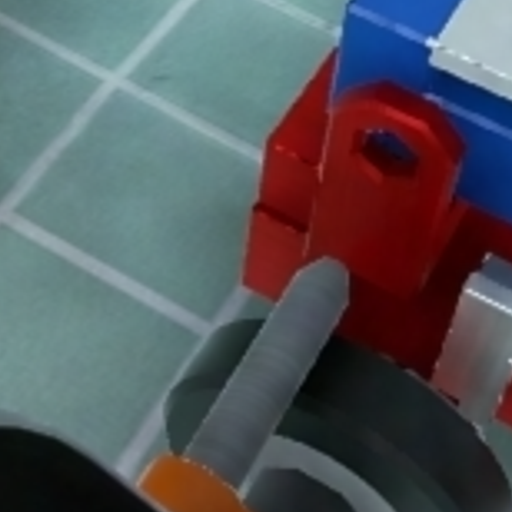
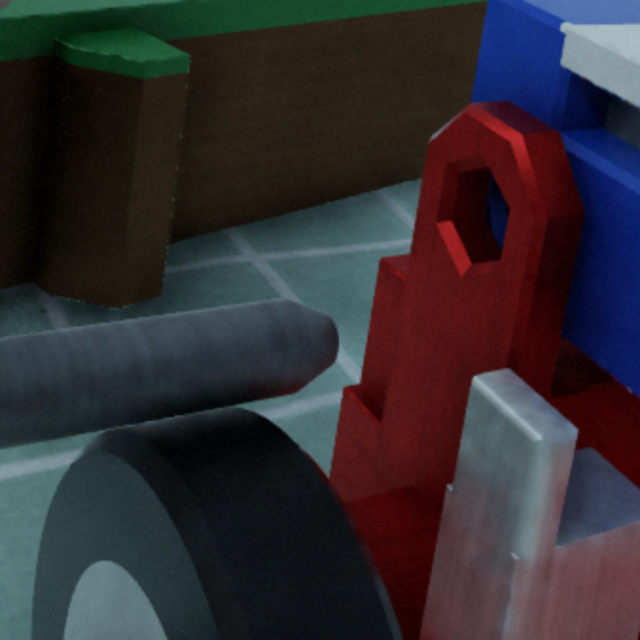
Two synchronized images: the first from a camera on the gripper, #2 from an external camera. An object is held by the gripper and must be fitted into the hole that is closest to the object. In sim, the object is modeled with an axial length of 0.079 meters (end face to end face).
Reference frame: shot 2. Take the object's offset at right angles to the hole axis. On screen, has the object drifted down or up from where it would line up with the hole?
Down
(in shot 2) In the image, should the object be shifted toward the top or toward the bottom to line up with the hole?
Toward the top
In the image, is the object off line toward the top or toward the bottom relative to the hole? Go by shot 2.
Toward the bottom
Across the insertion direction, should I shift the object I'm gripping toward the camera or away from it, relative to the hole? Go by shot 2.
I should shift it toward the camera.
